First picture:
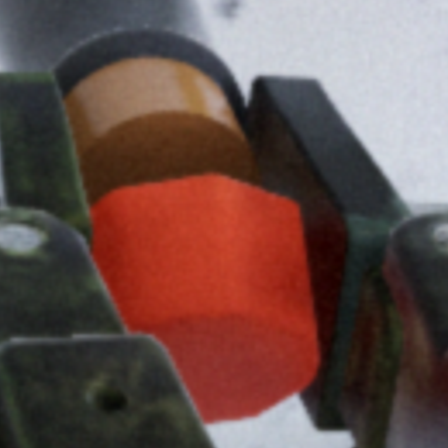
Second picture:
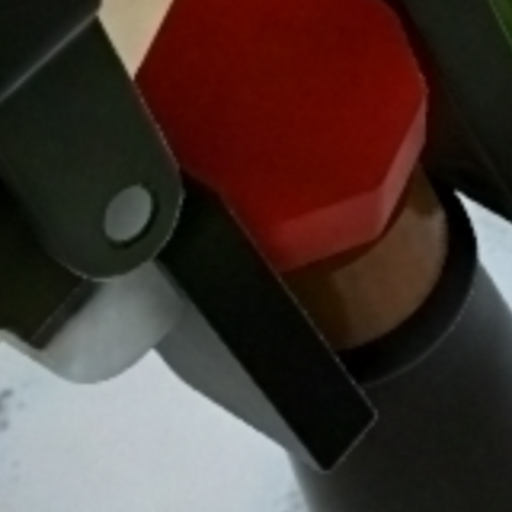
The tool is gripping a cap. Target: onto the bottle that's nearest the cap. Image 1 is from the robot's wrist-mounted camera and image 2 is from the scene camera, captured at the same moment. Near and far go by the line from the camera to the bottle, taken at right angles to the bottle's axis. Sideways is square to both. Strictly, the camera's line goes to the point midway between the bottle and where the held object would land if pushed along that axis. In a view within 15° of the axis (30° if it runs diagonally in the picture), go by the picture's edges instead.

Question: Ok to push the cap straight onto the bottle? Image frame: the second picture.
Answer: Not yet. Tilt the cap's back end 8° left and 25° away from the camera, pivoting on its leading end. Then slide it straight on.
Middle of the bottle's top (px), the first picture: (162, 198)
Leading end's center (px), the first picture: (179, 245)
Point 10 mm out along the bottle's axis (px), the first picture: (183, 251)
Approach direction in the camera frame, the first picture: [-0.08, -0.51, 0.86]
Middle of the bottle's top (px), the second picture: (303, 187)
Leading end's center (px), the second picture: (277, 135)
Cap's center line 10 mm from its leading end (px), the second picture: (276, 98)
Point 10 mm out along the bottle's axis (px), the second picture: (266, 121)
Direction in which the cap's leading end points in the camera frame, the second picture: [-0.09, 0.30, 0.95]
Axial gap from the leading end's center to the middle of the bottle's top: 8 mm
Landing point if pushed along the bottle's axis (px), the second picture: (307, 189)
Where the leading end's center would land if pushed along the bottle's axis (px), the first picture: (162, 202)
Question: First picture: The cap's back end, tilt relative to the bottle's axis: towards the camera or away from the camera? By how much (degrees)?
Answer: Away, 23°
